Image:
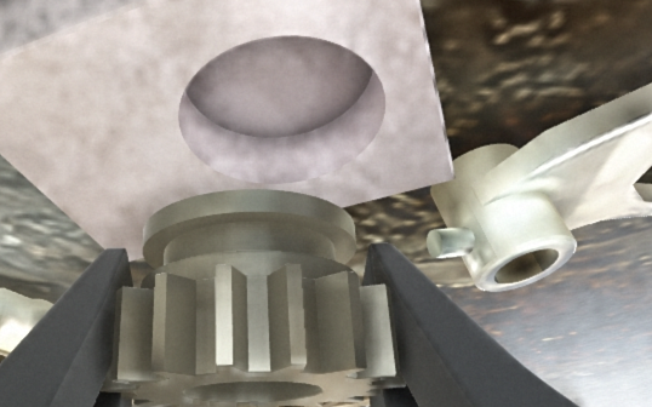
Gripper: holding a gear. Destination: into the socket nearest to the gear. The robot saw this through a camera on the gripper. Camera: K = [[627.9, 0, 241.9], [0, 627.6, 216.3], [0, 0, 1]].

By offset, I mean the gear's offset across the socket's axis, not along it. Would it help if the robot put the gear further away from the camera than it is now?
No
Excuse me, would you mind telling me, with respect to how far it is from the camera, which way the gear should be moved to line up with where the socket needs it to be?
Nearer the camera
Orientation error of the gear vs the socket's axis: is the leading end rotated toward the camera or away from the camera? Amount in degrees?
Toward, 12°
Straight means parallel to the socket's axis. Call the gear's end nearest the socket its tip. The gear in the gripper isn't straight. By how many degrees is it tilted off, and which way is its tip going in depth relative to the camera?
12°, tip toward the camera
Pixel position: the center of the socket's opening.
(281, 119)
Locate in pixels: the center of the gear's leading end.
(248, 235)
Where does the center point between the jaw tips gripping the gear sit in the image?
(248, 274)
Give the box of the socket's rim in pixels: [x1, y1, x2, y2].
[178, 35, 385, 183]
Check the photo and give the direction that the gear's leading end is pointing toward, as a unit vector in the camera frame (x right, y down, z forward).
[-0.02, -0.91, 0.40]
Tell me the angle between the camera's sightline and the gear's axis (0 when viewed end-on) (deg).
68°
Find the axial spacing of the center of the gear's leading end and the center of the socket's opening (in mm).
16.3 mm
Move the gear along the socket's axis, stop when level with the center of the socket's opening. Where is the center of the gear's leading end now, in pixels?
(245, 150)
